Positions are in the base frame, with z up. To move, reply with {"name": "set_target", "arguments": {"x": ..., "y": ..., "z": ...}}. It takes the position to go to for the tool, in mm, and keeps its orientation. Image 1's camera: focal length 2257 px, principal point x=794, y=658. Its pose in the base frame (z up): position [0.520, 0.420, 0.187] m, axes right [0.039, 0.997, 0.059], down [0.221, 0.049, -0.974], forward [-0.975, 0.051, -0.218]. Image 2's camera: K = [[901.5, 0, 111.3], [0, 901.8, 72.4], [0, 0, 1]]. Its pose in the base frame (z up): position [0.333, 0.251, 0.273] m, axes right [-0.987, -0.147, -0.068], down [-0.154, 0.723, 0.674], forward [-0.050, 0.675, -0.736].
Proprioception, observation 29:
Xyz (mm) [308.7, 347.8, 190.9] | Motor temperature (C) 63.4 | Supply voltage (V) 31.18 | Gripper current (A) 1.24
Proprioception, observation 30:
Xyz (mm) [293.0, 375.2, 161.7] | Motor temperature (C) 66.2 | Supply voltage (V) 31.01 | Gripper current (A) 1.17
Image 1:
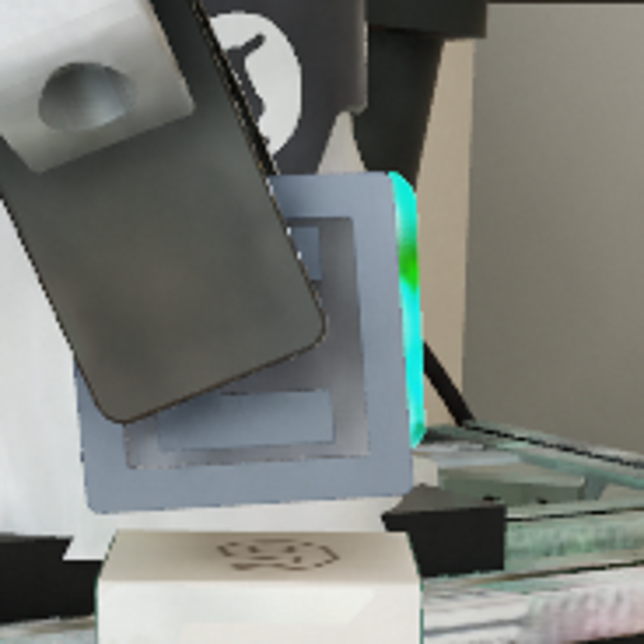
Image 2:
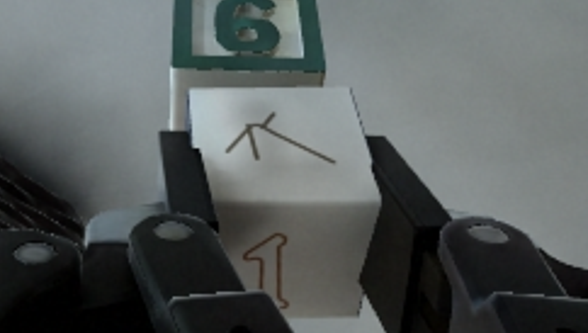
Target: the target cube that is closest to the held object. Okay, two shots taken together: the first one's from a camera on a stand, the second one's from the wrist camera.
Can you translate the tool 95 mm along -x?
{"name": "set_target", "arguments": {"x": 198.0, "y": 375.2, "z": 161.7}}

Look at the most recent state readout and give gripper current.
1.17 A

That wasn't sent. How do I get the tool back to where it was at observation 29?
{"name": "set_target", "arguments": {"x": 308.7, "y": 347.8, "z": 190.9}}

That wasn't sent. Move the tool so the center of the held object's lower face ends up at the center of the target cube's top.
{"name": "set_target", "arguments": {"x": 296.1, "y": 376.3, "z": 156.1}}
